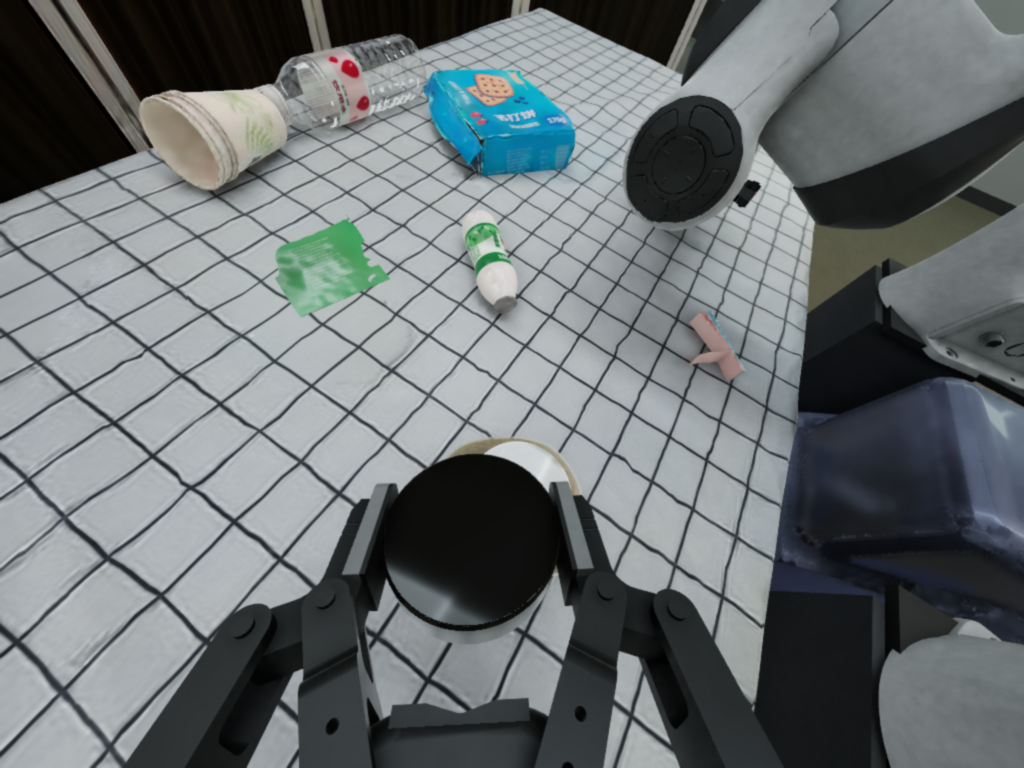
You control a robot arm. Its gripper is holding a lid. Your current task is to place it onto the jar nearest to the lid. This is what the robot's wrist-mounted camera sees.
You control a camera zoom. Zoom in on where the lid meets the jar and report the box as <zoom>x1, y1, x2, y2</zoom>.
<zoom>170, 288, 650, 768</zoom>
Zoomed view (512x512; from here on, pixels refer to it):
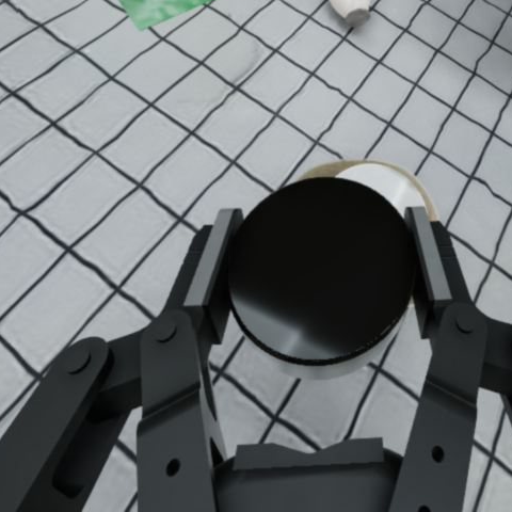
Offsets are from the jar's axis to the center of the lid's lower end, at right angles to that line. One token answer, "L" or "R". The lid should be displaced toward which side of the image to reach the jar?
R
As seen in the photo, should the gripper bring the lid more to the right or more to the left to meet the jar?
It should bring it more to the right.
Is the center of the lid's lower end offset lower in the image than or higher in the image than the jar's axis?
lower
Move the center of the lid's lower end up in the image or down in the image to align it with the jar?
up
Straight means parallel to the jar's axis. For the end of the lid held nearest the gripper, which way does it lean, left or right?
left
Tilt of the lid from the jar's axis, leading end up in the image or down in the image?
down
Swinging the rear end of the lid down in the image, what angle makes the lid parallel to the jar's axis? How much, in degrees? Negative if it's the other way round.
+19
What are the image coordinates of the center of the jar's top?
(373, 218)
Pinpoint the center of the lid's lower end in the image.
(324, 274)
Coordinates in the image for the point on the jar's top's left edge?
(316, 215)
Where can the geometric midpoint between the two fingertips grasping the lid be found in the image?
(325, 225)
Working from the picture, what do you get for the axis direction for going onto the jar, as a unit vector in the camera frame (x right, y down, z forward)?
[-0.17, 0.48, 0.86]
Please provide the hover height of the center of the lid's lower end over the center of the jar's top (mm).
20
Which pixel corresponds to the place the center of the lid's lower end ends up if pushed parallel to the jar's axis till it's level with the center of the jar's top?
(320, 278)
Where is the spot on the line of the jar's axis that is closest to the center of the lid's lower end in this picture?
(383, 208)
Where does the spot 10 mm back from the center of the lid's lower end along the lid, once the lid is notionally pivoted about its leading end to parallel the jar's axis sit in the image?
(326, 272)
